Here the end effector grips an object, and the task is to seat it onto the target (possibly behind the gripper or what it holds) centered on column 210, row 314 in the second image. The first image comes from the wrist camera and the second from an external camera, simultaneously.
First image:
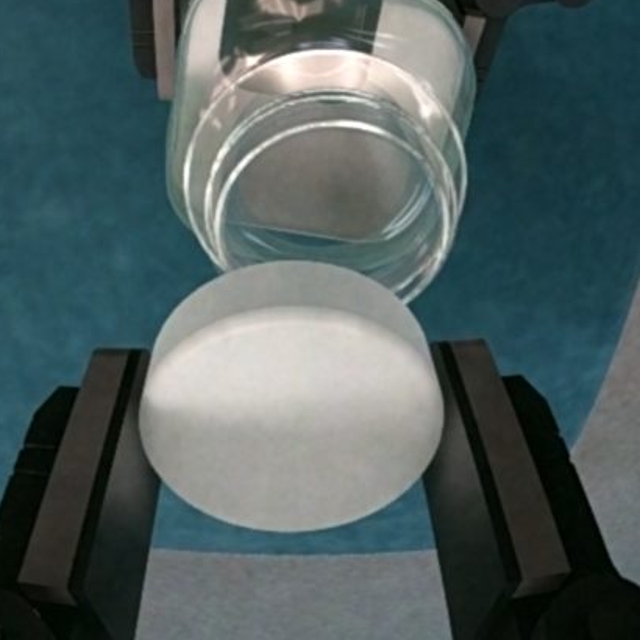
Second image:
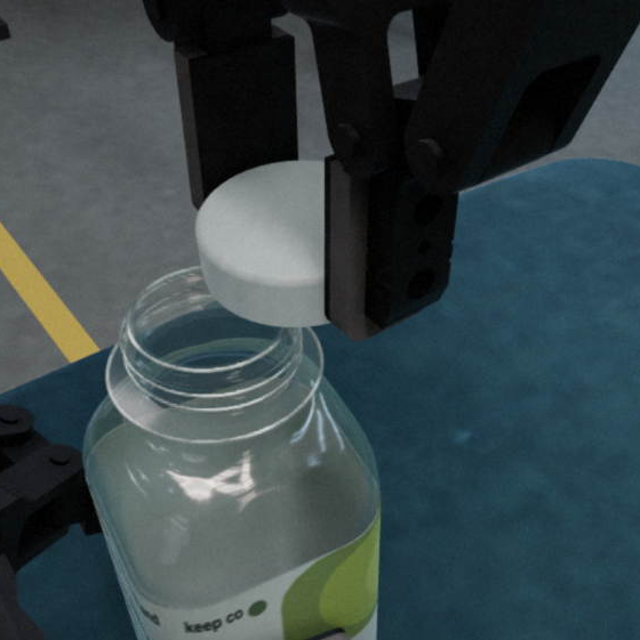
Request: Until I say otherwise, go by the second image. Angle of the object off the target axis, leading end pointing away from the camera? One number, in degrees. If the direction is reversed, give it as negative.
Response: 1
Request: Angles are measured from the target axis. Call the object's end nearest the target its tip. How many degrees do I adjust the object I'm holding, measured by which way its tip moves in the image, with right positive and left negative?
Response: -4°
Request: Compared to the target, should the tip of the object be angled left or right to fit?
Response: Left.
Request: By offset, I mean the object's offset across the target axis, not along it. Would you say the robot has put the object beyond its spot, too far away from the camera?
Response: Yes
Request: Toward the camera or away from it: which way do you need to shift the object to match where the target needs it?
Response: Toward
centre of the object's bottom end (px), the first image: [290, 384]
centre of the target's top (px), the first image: [333, 235]
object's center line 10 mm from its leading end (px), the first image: [291, 433]
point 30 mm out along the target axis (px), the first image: [355, 392]
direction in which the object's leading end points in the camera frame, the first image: [0.05, -0.43, 0.90]
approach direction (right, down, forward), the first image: [0.06, -0.49, 0.87]
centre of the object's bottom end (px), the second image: [303, 260]
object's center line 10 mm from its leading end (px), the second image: [297, 221]
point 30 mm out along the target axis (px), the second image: [191, 189]
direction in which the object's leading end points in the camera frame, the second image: [-0.07, 0.68, 0.73]
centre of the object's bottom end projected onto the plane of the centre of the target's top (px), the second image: [304, 293]
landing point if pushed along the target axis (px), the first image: [290, 344]
